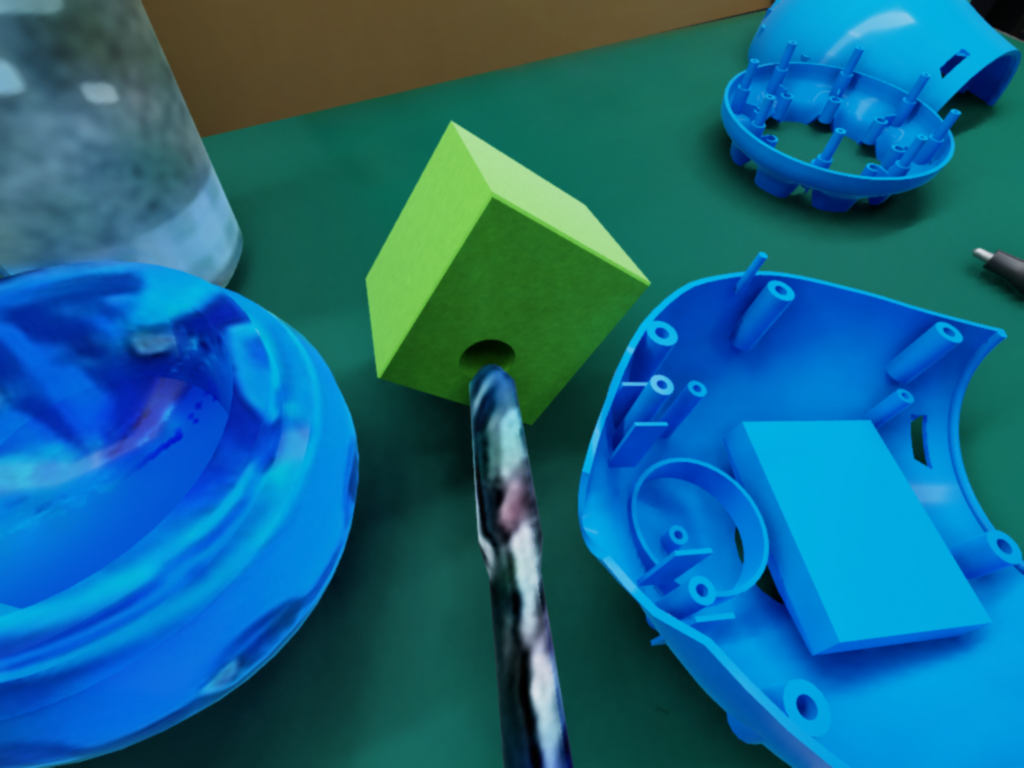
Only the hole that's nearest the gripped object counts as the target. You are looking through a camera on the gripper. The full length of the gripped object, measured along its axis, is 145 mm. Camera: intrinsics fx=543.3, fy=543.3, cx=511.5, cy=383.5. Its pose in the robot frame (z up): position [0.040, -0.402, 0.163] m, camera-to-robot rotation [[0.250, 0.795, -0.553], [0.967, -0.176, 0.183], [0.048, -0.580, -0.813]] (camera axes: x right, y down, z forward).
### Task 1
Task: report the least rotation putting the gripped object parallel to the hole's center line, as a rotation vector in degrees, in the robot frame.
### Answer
[-2, -2, 8]

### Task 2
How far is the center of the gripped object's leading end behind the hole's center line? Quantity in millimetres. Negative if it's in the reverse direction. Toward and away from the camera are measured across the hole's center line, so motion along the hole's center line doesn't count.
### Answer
1.9

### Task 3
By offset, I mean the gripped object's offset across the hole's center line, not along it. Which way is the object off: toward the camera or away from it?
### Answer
Away from the camera, 1.9 mm.

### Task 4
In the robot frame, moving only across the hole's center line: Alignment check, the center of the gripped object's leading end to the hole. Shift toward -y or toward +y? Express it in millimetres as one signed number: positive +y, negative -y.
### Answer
-0.4

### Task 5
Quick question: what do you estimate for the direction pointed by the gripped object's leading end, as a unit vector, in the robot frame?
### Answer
[-0.97, 0.15, -0.18]

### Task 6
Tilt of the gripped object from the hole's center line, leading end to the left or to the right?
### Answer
Right

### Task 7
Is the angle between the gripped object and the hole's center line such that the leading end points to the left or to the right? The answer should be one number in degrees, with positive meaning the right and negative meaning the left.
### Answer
9

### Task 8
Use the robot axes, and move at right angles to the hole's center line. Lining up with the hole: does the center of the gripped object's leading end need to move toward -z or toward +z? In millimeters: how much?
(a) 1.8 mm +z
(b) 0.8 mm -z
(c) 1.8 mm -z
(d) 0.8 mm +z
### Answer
a

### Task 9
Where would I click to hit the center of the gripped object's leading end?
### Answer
(490, 370)

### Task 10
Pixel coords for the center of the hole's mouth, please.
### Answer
(487, 360)

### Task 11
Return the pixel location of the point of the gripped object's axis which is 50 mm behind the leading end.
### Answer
(510, 537)

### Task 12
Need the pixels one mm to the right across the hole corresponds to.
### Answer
3.7

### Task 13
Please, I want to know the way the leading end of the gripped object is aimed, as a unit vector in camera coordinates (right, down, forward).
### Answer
[-0.11, -0.69, 0.71]

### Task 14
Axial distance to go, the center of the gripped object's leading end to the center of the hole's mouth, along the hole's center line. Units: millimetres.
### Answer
1.9 mm

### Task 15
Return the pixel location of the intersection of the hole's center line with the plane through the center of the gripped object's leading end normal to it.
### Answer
(489, 365)

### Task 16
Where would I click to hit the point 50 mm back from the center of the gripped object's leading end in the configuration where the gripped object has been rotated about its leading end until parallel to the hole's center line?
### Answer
(546, 526)

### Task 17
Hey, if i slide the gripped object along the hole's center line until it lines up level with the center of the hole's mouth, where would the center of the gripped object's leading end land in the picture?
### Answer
(489, 365)
